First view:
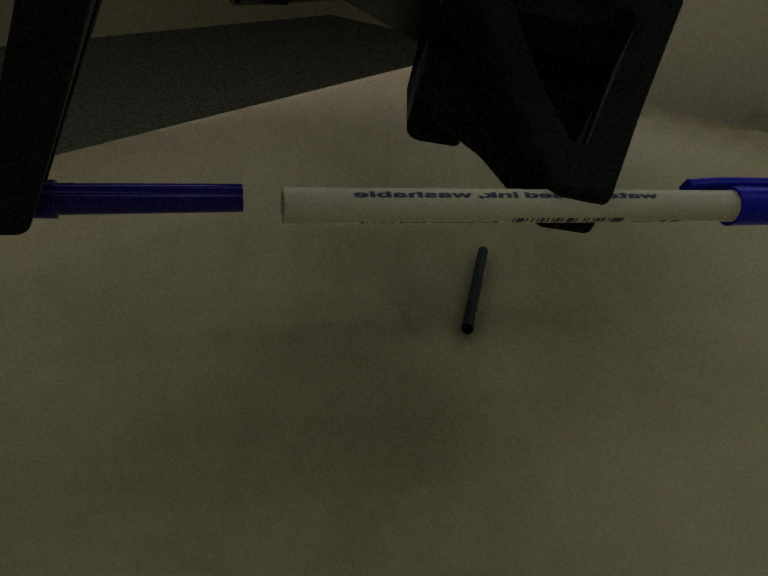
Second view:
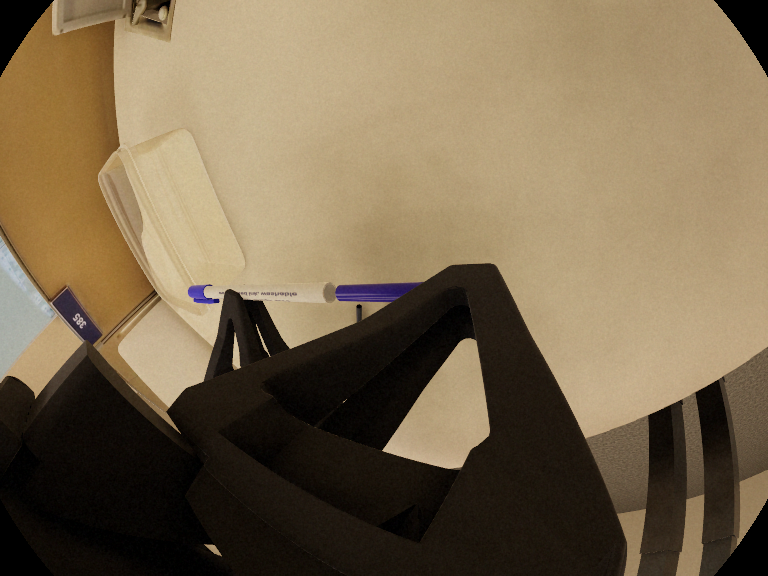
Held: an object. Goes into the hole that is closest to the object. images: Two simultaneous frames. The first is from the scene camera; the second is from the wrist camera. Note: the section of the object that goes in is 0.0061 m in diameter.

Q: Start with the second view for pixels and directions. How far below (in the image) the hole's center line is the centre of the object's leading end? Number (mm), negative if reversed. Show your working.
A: Leading end at (340, 293), hole at (329, 292)
Gap along the axis ≈ 8.9 mm
Pushed straight in, it lands at (323, 292)
Its miss has a component of 0.2 px toward the bottom of the picture
Scale that way ≈ 2.59 px/mm
Offset = 0.2 / 2.59 = 0.1 mm
So: 0.1
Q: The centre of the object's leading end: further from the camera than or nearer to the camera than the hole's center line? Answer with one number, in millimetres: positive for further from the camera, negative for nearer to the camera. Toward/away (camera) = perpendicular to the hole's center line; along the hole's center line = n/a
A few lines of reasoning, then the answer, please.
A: The second view: leading end at (340, 293), hole at (329, 292)
The first view: leading end at (242, 197), hole at (282, 205)
Let g be the gap along the axis, d the offset away from the second view's camera, and s the offset downward in the second view
s ≈ 0.1 mm
In the second view it looks 4.0 mm out along the axis: 0.72 g + 0.7 d = 4.0
In the first view it looks 8.5 mm out along the axis: 0.99 g + 0.1 d + 0.06 s = 8.5
Solving: g = 8.9 mm, d = -3.5 mm
So: -3.5
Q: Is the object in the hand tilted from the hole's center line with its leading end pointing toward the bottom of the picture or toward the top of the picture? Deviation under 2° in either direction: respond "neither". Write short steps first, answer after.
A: Leading end at (340, 293)
20 mm back along its center line: (387, 292)
If it were straight, that would be at (386, 293)
The difference has a component of 0.6 px toward the top of the picture
At about 3.08 px/mm, that's 0.6 / 3.08 = 0.2 mm
Its back end leans asin(0.2 / 20) = 1° that way, so its leading end points toward the bottom of the picture
So: neither
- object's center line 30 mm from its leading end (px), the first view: (91, 198)
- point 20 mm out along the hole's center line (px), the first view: (188, 205)
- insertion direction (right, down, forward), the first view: [0.97, -0.03, 0.26]
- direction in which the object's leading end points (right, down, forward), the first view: [0.97, -0.04, 0.26]
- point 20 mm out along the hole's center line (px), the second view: (371, 292)
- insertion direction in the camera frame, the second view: [-0.83, 0.01, 0.56]
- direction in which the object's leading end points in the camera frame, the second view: [-0.83, 0.02, 0.55]
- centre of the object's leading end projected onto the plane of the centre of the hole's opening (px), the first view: (284, 198)
